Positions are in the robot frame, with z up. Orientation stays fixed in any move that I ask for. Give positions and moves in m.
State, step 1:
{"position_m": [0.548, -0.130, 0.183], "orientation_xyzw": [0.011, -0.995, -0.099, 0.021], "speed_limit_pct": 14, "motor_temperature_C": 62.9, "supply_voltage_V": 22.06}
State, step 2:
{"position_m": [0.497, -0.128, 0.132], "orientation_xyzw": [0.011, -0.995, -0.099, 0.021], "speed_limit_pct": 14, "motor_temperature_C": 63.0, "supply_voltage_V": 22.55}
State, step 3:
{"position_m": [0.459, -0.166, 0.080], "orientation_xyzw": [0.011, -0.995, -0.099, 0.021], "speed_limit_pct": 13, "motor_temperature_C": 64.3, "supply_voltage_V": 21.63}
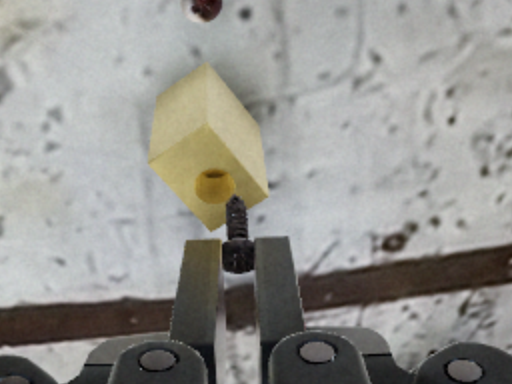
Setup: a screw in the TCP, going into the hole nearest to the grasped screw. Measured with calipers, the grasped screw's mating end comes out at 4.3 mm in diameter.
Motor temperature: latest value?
64.3 C
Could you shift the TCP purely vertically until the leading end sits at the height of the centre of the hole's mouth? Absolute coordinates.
[0.459, -0.166, 0.079]
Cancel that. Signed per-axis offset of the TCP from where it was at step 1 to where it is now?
[-0.089, -0.036, -0.103]
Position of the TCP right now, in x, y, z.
[0.459, -0.166, 0.080]
